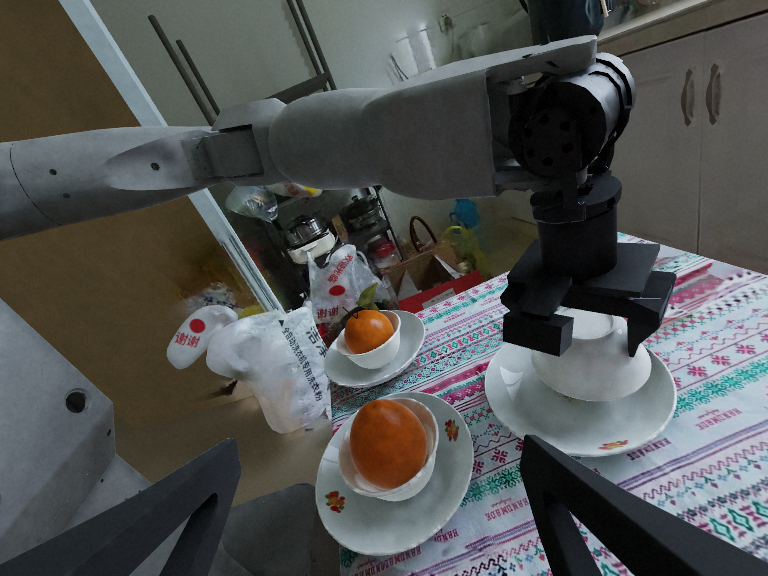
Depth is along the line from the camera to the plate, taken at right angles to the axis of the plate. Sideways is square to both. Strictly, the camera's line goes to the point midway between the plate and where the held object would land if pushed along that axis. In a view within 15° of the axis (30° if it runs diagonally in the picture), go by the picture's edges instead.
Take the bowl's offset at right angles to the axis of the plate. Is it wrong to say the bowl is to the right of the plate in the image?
No
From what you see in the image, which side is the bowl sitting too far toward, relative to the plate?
The right
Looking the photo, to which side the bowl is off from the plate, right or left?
Right
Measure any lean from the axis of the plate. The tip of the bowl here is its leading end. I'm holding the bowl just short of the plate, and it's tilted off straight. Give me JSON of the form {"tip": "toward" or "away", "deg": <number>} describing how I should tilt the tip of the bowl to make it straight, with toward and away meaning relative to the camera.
{"tip": "toward", "deg": 4}
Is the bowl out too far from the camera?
Yes
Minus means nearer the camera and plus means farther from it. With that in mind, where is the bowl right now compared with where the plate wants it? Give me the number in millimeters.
+21.8 mm
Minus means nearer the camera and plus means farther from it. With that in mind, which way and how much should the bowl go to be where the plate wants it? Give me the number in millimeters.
-21.8 mm
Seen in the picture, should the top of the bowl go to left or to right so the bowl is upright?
left
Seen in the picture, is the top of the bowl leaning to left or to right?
right
